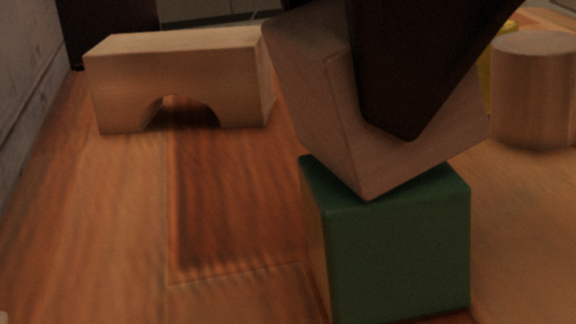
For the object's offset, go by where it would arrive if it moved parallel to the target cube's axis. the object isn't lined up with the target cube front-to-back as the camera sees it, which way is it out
back, away from the camera

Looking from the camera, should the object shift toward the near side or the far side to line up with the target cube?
Near side

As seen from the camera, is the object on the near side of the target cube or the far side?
far

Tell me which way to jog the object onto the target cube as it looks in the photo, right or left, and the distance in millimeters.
Left, 3 millimeters

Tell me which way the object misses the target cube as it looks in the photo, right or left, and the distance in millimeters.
Right, 3 millimeters

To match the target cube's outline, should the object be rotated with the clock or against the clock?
with

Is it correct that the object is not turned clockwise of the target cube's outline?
Yes

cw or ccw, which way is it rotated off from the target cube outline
ccw

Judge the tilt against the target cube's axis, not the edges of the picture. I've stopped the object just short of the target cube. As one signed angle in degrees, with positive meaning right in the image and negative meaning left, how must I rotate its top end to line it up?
10.0°

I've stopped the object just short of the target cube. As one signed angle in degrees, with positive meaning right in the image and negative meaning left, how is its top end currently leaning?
-10.0°

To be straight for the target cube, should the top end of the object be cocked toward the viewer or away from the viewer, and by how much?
Away from the viewer, 7.5°
